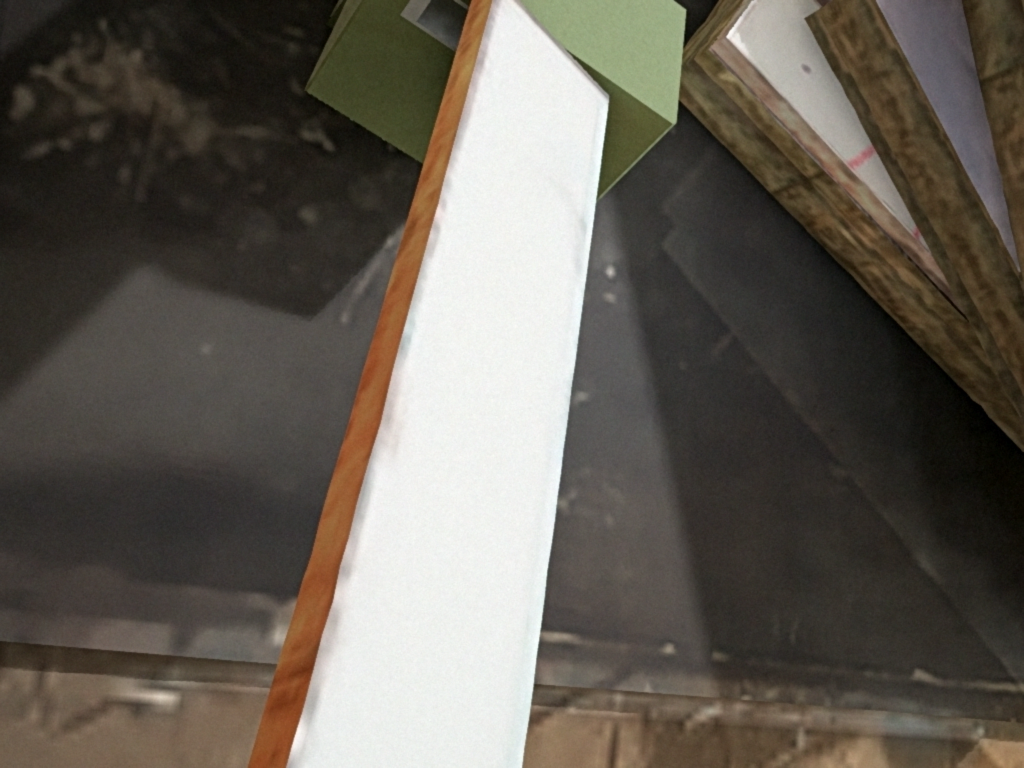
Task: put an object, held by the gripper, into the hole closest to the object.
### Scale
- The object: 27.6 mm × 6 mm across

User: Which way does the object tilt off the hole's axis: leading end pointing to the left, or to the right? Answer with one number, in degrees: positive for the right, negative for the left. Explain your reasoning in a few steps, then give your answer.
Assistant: Leading end at (542, 49)
50 mm back along its center line: (500, 254)
If it were straight, that would be at (494, 249)
The difference has a component of 7.1 px to the right
At about 7.36 px/mm, that's 7.1 / 7.36 = 1.0 mm
Its tail end leans asin(1.0 / 50) = 1° that way, so its leading end points to the left
Final answer: -1
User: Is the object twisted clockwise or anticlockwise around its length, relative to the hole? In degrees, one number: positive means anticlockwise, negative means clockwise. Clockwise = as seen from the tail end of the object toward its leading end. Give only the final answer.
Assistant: -13
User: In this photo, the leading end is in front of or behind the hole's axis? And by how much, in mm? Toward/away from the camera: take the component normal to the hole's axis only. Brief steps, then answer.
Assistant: Leading end at (542, 49), hole at (500, 55)
Gap along the axis ≈ 0.6 mm
Pushed straight in, it lands at (542, 47)
Its miss has a component of 19.7 px toward the viewer
Scale that way ≈ 5.25 px/mm
Offset = 19.7 / 5.25 = 3.8 mm
Final answer: In front, 3.8 mm
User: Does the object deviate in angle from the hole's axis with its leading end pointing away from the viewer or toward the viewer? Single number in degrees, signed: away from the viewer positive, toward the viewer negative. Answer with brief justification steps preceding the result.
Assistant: If it were straight, the object would be seen about 32° from end-on
It's seen about 33° from end-on
Its tail end leans 33 - 32 = 1° away from the viewer, so its leading end points toward the viewer
Final answer: -1
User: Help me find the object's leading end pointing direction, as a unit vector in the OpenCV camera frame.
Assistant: [0.13, -0.75, 0.64]
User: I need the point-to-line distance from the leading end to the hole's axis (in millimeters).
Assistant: 7.5 mm
